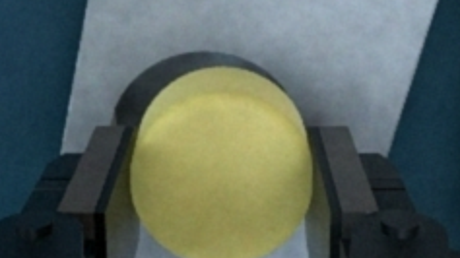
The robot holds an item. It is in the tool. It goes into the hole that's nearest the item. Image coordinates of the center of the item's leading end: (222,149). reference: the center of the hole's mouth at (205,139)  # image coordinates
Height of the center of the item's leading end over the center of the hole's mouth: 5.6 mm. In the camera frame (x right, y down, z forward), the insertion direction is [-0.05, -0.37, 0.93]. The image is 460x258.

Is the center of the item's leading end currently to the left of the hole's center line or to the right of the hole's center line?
right
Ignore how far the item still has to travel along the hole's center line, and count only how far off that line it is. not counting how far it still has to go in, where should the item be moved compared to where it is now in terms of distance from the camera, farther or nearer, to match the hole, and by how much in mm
farther, 0.8 mm
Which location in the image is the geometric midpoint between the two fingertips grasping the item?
(222,192)
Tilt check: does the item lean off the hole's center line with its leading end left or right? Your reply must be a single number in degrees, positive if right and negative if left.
1
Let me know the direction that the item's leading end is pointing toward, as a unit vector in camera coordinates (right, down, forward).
[-0.03, -0.21, 0.98]
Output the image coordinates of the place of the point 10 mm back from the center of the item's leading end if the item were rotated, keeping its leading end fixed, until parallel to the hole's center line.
(223,176)
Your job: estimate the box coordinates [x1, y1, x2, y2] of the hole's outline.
[110, 51, 299, 220]
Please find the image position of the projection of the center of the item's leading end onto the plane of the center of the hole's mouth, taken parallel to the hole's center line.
(221,135)
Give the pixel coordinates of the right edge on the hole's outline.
(299,137)
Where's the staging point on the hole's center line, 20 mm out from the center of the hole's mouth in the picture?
(204,194)
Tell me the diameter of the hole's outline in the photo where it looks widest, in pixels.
190 px
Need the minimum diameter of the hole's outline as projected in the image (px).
168 px
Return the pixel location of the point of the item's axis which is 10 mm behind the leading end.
(222,167)
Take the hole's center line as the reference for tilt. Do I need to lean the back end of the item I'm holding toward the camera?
No.
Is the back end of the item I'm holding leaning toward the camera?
Yes.
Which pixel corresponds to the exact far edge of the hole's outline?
(206,220)
